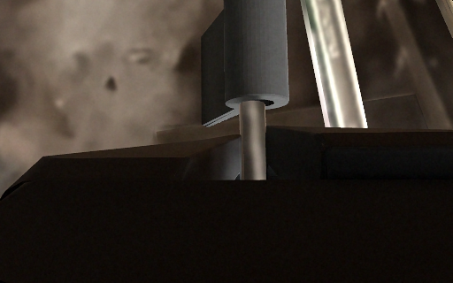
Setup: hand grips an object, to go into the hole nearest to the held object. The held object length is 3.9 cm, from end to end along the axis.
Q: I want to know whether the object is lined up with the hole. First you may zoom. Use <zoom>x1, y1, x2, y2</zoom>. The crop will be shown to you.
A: <zoom>160, 60, 320, 220</zoom>
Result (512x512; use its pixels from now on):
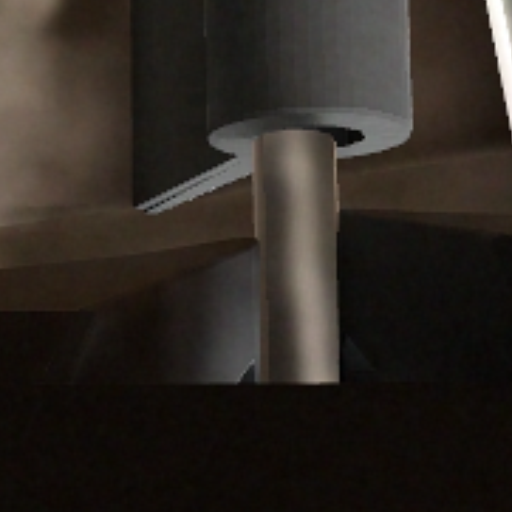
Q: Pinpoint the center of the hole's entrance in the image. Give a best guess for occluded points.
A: (308, 138)
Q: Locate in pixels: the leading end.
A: (293, 141)
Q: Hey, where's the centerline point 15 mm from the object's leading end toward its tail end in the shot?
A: (298, 296)
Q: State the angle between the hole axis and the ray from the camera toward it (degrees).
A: 77
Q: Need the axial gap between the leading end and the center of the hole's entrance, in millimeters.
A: 2.3
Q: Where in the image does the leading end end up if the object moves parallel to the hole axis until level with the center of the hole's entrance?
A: (293, 118)
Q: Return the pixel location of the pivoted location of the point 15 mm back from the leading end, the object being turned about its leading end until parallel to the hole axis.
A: (297, 298)
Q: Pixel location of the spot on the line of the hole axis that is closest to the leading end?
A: (309, 160)
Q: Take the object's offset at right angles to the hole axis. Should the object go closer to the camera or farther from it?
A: Farther
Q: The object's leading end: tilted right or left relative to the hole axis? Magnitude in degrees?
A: 1° left
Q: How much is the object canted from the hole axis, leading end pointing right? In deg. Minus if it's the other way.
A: -1
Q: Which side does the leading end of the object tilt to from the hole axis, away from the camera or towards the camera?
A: away
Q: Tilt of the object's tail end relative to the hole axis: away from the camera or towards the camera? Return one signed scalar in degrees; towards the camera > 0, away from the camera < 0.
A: 5
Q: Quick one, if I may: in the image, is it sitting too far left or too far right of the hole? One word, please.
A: left
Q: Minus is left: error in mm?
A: -1.5 mm
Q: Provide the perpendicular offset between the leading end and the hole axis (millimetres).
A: 8.7
